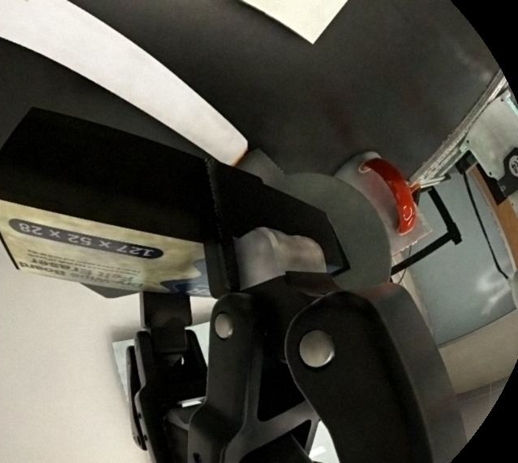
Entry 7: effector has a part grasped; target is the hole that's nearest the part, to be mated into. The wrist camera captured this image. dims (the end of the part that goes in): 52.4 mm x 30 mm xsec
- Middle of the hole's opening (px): [296, 261]
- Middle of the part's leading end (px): [295, 259]
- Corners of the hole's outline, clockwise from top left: [246, 255], [326, 213], [352, 267], [264, 306]
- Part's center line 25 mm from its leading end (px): [263, 253]
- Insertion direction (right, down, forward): [0.56, 0.19, 0.81]
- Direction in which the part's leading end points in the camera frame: [0.85, 0.20, 0.49]
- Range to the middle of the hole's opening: 14.1 cm
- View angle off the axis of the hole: 13°
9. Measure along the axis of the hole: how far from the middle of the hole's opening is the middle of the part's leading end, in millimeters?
Can't tell exactly when looking along the axis: roughly 12 to 27 mm. A look from the side would settle it.
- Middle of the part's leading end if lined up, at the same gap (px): [291, 259]
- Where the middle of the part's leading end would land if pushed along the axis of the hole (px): [301, 261]
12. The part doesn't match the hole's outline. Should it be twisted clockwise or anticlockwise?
anticlockwise
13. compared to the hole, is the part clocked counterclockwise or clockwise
clockwise
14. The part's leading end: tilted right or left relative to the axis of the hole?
Right
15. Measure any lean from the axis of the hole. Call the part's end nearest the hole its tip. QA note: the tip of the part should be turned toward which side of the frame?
Left
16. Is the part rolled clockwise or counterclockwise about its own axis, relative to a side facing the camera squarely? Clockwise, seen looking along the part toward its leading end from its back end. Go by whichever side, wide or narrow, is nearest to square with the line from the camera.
Counterclockwise
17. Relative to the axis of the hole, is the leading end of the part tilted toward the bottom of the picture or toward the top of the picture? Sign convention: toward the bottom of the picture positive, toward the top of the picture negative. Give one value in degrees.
5
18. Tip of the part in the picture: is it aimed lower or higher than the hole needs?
lower
